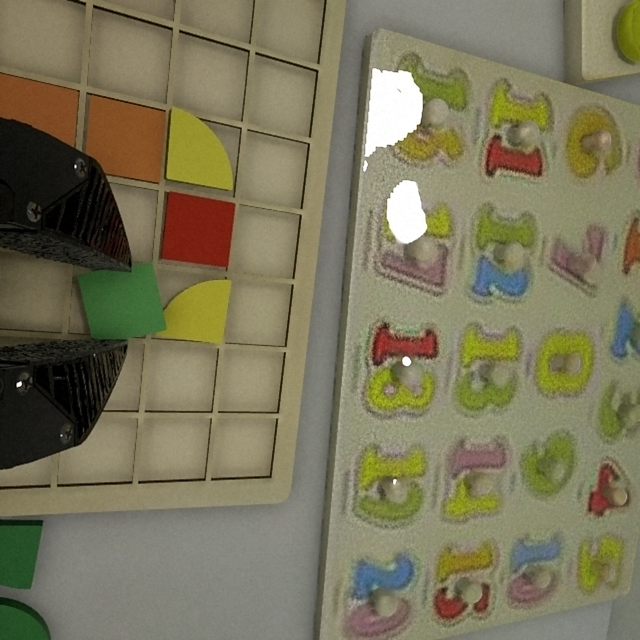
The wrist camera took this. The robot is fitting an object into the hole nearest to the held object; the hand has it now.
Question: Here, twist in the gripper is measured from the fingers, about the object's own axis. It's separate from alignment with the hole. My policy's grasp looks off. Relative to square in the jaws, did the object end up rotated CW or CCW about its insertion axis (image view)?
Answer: CCW

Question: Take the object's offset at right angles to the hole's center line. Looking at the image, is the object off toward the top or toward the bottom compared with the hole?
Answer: It's off toward the bottom of the image.

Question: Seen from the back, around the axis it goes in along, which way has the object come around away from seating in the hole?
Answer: Counterclockwise

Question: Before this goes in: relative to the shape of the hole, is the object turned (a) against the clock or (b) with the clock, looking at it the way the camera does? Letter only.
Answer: a

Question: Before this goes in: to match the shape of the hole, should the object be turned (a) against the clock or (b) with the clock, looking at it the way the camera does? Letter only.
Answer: b

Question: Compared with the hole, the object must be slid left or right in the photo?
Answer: Left

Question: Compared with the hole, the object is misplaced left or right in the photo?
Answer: Right

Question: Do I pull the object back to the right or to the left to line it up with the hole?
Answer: left
